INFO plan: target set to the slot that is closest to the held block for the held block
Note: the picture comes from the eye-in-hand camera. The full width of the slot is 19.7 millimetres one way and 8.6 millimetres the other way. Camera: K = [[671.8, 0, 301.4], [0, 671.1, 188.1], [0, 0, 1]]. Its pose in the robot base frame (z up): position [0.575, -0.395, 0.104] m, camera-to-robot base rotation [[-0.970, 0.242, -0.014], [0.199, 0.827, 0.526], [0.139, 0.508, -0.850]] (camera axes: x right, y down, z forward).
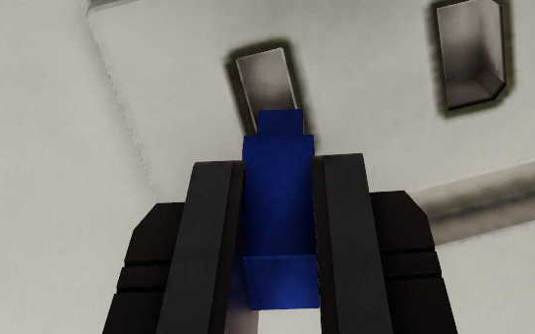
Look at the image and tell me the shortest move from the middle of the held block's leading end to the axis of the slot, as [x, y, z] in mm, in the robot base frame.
[-0.2, 0.1, 0.0]

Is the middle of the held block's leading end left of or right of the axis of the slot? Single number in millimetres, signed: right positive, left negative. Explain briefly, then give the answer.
Leading end at (285, 158), slot at (272, 105)
Gap along the axis ≈ 20.4 mm
Pushed straight in, it lands at (271, 105)
Its miss has a component of 1.0 px left
Scale that way ≈ 5.62 px/mm
Offset = 1.0 / 5.62 = 0.2 mm
So: -0.2

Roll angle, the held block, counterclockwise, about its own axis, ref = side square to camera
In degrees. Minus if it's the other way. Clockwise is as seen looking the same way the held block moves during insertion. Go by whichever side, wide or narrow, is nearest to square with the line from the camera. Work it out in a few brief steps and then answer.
Across its leading end, its midline runs from (264, 160) to (306, 157)
Square to the camera, that would run from (264, 158) to (306, 159)
So it's rolled about 6° counterclockwise
So: 6

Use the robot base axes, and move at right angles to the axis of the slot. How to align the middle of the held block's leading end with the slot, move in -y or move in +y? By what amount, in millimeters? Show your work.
Move right ≈ 0.2 mm, along [-1.00, 0.00, 0.00]
Move away from the camera ≈ 0.1 mm, along [0.00, 1.00, 0.00]
y: 0.2 × 0.0 + 0.1 × 1.0 = 0.1 mm
So: +y, 0.1 mm

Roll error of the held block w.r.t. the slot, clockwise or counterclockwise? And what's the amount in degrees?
Clockwise, 8 deg

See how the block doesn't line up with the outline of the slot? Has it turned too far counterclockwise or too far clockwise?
clockwise

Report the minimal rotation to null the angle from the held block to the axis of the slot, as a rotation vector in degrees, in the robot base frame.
[6, -9, 0]

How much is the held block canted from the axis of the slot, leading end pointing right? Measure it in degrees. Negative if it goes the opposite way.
9

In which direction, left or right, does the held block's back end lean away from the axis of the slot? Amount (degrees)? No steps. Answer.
Left, 9 deg

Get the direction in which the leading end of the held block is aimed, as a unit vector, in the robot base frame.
[-0.16, -0.10, -0.98]

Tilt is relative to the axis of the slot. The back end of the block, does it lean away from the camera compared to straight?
Yes

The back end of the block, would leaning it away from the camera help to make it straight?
No
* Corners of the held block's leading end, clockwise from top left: (258, 110), (302, 107), (309, 202), (269, 204)
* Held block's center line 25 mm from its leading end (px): (282, 277)
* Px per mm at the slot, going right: 5.6
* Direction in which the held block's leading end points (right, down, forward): [-0.01, -0.62, 0.79]
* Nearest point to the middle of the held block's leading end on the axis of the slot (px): (286, 159)
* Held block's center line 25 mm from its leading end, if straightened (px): (309, 256)
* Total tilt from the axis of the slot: 11 deg
